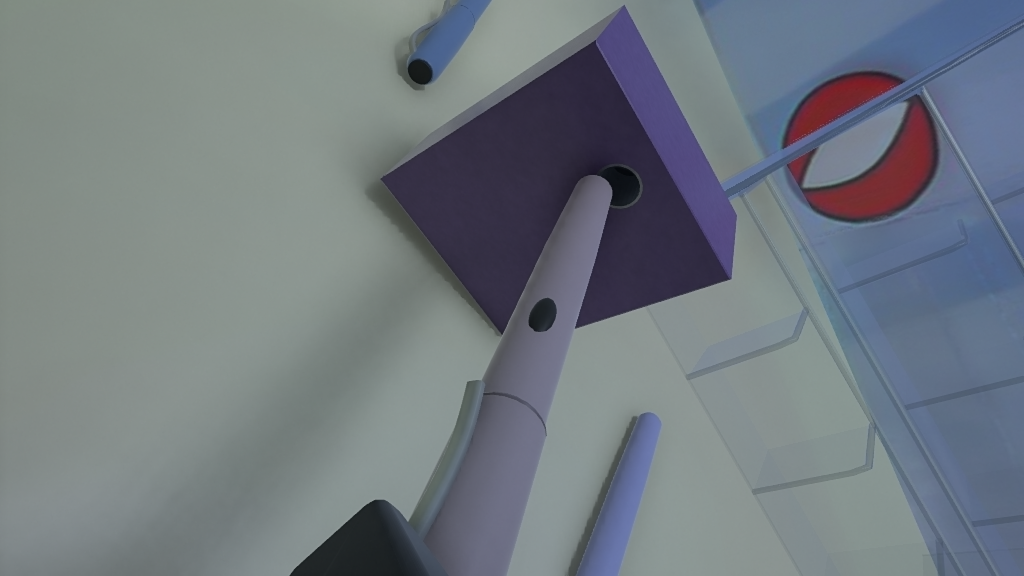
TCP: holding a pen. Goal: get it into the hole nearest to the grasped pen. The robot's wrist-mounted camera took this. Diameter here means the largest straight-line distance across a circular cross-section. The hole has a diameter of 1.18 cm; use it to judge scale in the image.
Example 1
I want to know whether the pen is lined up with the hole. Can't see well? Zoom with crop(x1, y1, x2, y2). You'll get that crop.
crop(510, 130, 680, 300)
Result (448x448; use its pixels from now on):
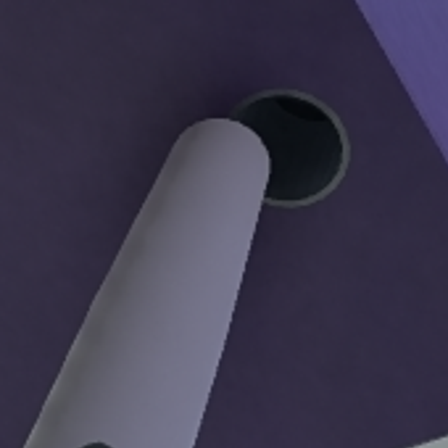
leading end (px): [223, 156]
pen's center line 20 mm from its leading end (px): [187, 249]
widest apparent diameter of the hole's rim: 118 px
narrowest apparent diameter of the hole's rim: 104 px
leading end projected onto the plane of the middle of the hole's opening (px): [229, 143]

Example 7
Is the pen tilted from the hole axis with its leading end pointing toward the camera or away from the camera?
away

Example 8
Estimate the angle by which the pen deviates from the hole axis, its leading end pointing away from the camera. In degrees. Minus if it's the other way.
4

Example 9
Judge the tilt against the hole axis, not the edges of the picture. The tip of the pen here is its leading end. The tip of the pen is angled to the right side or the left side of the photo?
It is angled to the left side.

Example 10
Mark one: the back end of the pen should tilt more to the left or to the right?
left

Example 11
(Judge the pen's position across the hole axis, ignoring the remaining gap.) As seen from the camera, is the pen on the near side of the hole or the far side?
far

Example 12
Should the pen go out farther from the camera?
No

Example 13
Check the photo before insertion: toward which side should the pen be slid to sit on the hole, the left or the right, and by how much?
The right, 5.3 mm

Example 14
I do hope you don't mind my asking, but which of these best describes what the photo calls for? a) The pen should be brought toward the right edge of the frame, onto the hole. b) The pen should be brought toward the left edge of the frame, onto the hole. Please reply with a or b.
a
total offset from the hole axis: 5.6 mm
